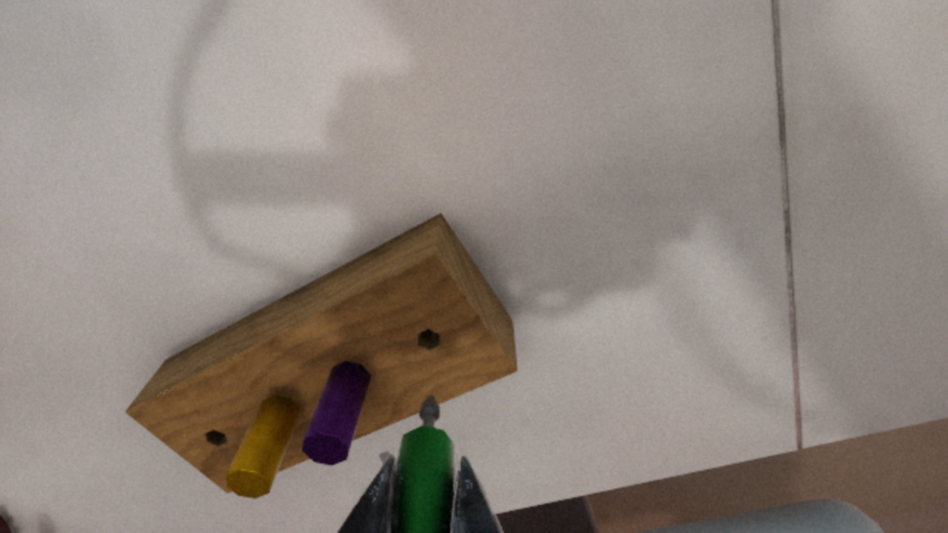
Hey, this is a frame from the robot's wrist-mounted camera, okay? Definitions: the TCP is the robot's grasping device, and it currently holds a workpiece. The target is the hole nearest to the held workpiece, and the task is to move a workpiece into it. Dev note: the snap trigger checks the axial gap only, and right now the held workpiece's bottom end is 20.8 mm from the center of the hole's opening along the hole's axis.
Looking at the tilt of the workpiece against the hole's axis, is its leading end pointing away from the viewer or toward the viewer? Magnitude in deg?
Away, 6°
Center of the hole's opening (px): (428, 340)
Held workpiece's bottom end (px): (431, 397)
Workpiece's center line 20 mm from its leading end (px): (425, 461)
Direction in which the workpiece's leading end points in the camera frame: [-0.02, -0.42, 0.91]
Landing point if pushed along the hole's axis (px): (437, 341)
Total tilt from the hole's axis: 6°
